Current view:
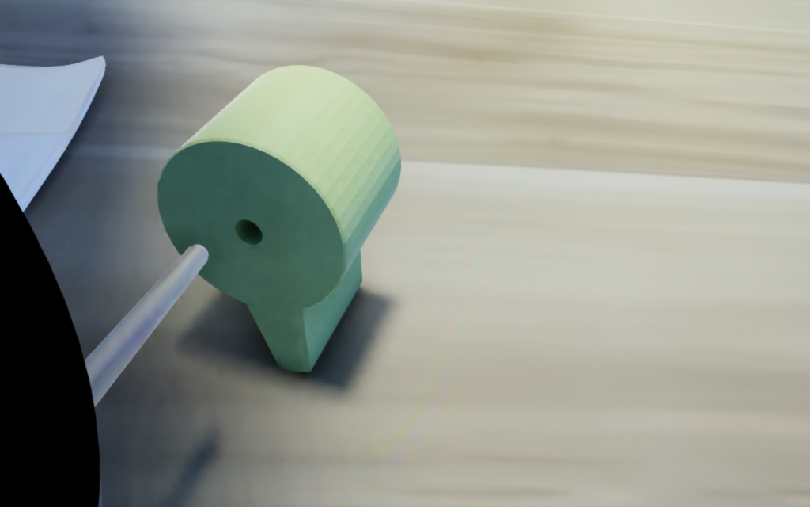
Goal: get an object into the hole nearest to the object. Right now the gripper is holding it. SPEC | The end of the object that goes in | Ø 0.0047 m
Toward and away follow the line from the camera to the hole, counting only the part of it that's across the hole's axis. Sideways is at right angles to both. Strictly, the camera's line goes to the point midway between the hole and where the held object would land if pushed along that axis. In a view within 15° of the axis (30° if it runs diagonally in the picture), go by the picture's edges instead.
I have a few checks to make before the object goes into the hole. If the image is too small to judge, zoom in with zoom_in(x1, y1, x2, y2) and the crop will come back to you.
zoom_in(60, 80, 360, 380)
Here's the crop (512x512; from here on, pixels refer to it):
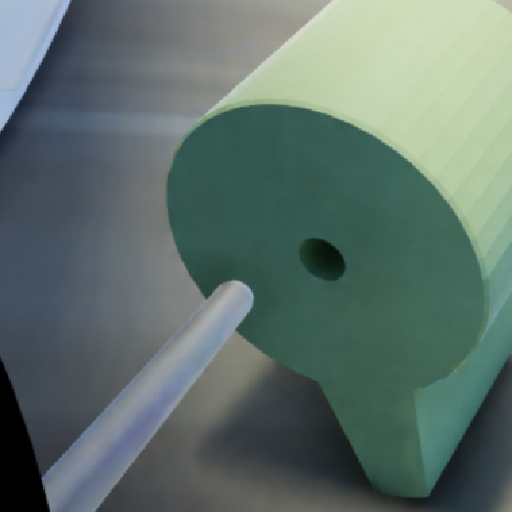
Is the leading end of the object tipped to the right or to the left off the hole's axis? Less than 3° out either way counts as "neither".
neither
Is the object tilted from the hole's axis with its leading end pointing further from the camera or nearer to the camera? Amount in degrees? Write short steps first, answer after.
Leading end at (242, 289)
30 mm back along its center line: (68, 495)
If it were straight, that would be at (65, 489)
The difference has a component of 4.1 px further from the camera
At about 5.89 px/mm, that's 4.1 / 5.89 = 0.7 mm
Its rear end leans asin(0.7 / 30) = 1° that way, so its leading end points nearer to the camera
So: 1° nearer
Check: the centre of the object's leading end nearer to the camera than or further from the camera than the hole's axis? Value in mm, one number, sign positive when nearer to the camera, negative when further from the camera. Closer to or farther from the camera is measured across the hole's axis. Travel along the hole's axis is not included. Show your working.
Leading end at (242, 289), hole at (322, 259)
Gap along the axis ≈ 18.0 mm
Pushed straight in, it lands at (322, 198)
Its miss has a component of 47.6 px nearer to the camera
Scale that way ≈ 5.92 px/mm
Offset = 47.6 / 5.92 = 8.0 mm
So: 8.0
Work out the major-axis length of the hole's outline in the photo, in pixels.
52
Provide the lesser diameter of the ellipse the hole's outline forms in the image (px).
35
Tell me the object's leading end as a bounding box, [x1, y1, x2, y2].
[225, 274, 259, 304]
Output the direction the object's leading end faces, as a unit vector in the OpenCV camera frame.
[0.31, -0.61, 0.73]
